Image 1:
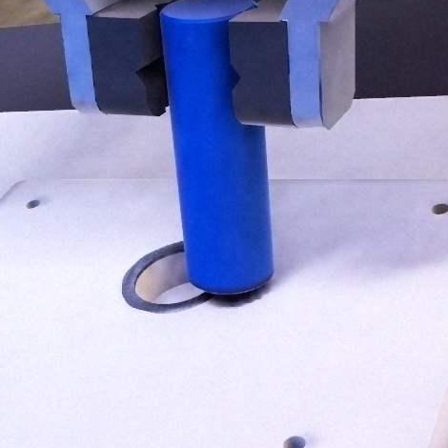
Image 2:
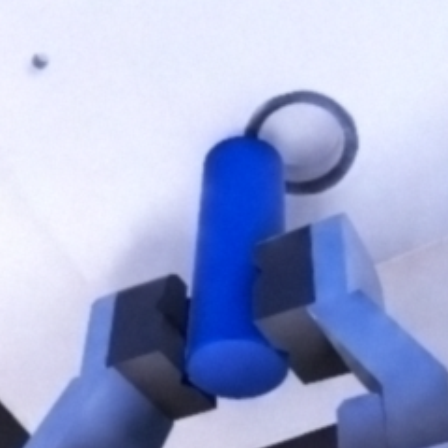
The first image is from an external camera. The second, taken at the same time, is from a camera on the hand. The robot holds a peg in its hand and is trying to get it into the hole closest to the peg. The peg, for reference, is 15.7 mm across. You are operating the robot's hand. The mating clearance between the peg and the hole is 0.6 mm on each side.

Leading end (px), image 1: (230, 274)
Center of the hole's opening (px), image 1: (178, 275)
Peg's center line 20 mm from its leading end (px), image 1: (222, 172)
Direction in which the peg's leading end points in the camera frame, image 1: [0.11, 0.90, 0.43]
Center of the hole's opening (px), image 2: (300, 144)
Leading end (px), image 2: (243, 167)
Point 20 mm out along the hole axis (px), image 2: (307, 193)
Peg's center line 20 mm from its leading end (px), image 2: (241, 237)
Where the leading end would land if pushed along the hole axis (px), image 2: (243, 163)
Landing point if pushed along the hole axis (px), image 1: (233, 282)
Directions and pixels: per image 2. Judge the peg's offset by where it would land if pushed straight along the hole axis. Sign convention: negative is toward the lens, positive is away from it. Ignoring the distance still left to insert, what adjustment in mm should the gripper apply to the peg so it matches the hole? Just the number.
-3.4
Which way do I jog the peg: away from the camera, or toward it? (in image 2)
toward
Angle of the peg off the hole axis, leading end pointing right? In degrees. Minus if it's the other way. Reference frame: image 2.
2
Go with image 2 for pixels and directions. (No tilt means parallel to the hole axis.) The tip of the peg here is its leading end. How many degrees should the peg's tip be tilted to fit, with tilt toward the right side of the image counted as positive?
-2°
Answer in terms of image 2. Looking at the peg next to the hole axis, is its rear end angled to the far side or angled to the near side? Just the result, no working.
Far side
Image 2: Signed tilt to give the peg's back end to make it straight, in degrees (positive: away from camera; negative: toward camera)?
-11°
